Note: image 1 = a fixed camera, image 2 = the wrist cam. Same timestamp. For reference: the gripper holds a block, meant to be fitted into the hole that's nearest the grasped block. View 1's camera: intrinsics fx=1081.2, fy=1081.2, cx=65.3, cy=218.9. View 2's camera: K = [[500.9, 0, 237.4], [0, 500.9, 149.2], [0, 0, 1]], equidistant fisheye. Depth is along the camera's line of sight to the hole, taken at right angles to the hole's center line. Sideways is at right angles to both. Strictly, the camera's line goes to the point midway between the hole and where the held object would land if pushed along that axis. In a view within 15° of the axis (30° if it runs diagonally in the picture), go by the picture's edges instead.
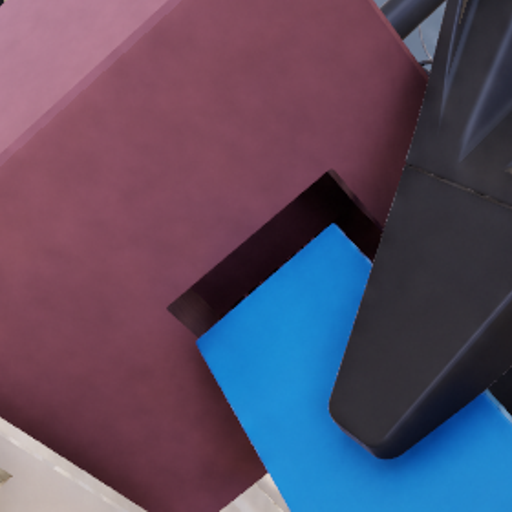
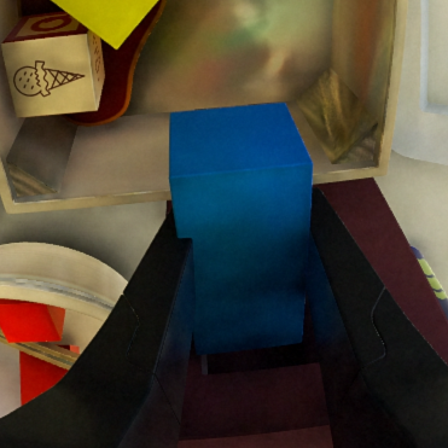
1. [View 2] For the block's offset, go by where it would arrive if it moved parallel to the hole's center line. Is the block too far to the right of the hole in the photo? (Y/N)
N
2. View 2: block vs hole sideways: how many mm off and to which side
4.0 mm, left
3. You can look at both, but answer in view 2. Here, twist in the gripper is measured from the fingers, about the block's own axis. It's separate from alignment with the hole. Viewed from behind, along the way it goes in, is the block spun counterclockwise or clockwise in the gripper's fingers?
counterclockwise
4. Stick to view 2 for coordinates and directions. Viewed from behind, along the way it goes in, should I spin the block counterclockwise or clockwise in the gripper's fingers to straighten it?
clockwise
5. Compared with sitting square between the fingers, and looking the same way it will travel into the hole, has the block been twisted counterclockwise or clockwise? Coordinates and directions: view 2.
counterclockwise
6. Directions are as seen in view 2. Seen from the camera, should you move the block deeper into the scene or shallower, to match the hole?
Shallower
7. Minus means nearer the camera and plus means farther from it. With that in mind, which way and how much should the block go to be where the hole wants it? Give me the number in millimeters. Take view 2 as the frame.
-2.2 mm
